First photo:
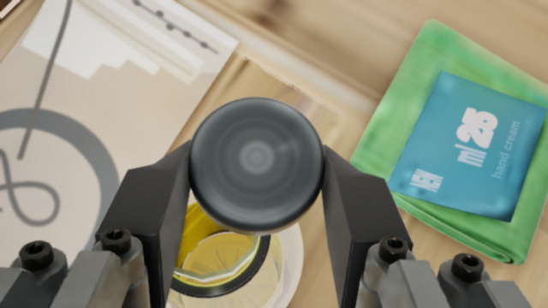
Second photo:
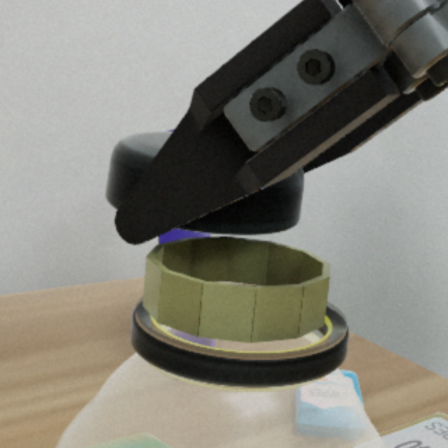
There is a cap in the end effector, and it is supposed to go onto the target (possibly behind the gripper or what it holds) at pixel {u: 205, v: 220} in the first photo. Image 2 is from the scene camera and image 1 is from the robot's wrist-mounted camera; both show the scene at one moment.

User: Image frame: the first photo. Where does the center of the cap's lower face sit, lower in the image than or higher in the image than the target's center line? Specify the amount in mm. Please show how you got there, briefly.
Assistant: Bottom at (256, 169), target at (205, 220)
Gap along the axis ≈ 5.3 mm
Pushed straight on, it lands at (256, 174)
Its miss has a component of 45.9 px toward the top of the picture
Scale that way ≈ 3.1 px/mm
Offset = 45.9 / 3.1 = 14.8 mm
So: 14.8 mm higher
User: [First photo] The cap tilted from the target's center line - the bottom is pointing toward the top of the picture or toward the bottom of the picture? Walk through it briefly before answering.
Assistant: Bottom at (256, 169)
10 mm back along its center line: (256, 160)
If it were straight, that would be at (257, 159)
The difference has a component of 1.6 px toward the bottom of the picture
At about 3.27 px/mm, that's 1.6 / 3.27 = 0.5 mm
Its back end leans asin(0.5 / 10) = 3° that way, so its bottom points toward the top of the picture
So: up
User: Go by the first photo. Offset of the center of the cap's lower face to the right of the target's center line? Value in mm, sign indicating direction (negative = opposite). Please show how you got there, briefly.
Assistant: Bottom at (256, 169), target at (205, 220)
Gap along the axis ≈ 5.3 mm
Pushed straight on, it lands at (256, 174)
Its miss has a component of 48.8 px right
Scale that way ≈ 3.21 px/mm
Offset = 48.8 / 3.21 = 15.2 mm
So: 15.2
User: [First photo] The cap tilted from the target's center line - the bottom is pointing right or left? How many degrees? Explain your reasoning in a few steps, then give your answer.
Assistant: Bottom at (256, 169)
10 mm back along its center line: (256, 160)
If it were straight, that would be at (257, 159)
The difference has a component of 0.3 px left
At about 3.47 px/mm, that's 0.3 / 3.47 = 0.1 mm
Its back end leans asin(0.1 / 10) = 1° that way, so its bottom points right
So: 1° right
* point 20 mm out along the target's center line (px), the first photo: (199, 204)
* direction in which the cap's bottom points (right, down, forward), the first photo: [-0.05, 0.29, 0.96]
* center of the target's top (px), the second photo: (241, 259)
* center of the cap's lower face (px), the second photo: (204, 207)
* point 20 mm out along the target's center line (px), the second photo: (251, 157)
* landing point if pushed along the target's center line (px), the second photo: (202, 232)
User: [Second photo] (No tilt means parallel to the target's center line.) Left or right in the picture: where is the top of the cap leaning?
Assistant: Right
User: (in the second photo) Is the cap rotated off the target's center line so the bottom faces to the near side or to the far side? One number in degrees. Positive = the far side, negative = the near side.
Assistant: 1
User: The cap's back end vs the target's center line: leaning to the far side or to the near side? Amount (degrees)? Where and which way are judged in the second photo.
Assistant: 1° to the near side
